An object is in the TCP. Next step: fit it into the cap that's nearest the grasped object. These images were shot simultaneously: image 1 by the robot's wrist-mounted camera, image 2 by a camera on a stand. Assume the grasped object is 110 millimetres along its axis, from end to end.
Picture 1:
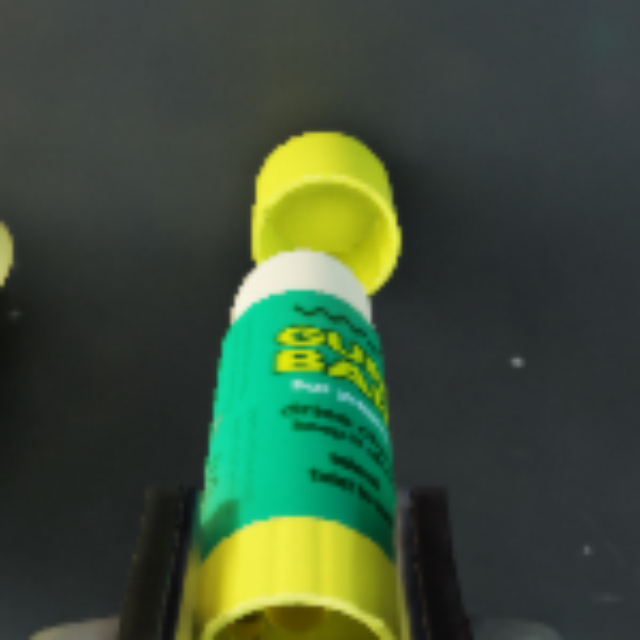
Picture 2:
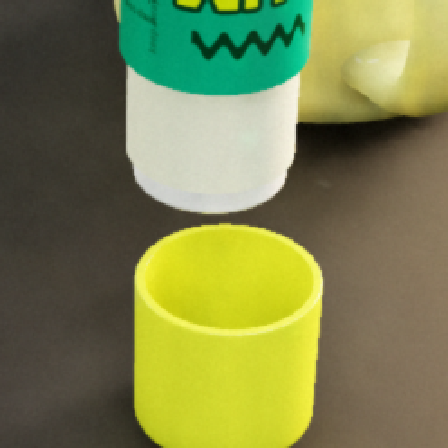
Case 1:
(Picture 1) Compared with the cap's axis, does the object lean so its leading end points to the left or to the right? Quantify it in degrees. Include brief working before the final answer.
Leading end at (302, 305)
50 mm back along its center line: (300, 437)
If it were straight, that would be at (304, 436)
The difference has a component of 4.2 px to the left
At about 5.99 px/mm, that's 4.2 / 5.99 = 0.7 mm
Its tail end leans asin(0.7 / 50) = 1° that way, so its leading end points to the right
Answer: Right, 1°
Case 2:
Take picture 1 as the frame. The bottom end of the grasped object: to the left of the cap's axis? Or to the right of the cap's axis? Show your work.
Leading end at (302, 305), cap at (325, 243)
Gap along the axis ≈ 15.3 mm
Pushed straight in, it lands at (302, 273)
Its miss has a component of 24.7 px to the left
Scale that way ≈ 4.77 px/mm
Offset = 24.7 / 4.77 = 5.2 mm
Answer: Left
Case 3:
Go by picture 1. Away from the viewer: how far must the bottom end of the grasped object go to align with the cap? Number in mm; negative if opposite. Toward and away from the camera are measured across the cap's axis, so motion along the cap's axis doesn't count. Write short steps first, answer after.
Picture 1: leading end at (302, 305), cap at (325, 243)
Picture 2: leading end at (209, 173), cap at (229, 277)
Let g be the gap along the axis, d the offset away from picture 1's camera, and s the offset to the right in picture 1
s ≈ -5.2 mm
In picture 1 it looks 12.2 mm out along the axis: 0.4 g + 0.92 d + 0.02 s = 12.2
In picture 2 it looks 16.8 mm out along the axis: 0.81 g + 0.26 d - 0.53 s = 16.8
Solving: g = 15.2 mm, d = 6.8 mm
Answer: -6.8
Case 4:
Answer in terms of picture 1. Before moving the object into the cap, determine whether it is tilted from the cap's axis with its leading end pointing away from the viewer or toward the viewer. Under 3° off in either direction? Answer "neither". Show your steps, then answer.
Leading end at (302, 305)
50 mm back along its center line: (300, 437)
If it were straight, that would be at (304, 436)
The difference has a component of 1.1 px away from the viewer
At about 5.14 px/mm, that's 1.1 / 5.14 = 0.2 mm
Its tail end leans asin(0.2 / 50) = 0° that way
Answer: neither
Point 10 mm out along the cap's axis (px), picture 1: (326, 262)
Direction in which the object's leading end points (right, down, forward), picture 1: [-0.01, -0.42, 0.91]
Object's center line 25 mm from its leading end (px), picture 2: (215, 38)
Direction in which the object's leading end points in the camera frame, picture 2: [-0.05, 0.80, 0.60]
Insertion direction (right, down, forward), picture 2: [-0.05, 0.79, 0.61]
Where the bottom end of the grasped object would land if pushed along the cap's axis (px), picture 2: (207, 249)
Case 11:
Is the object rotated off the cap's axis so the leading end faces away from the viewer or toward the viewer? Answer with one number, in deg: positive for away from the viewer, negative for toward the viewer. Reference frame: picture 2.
-1
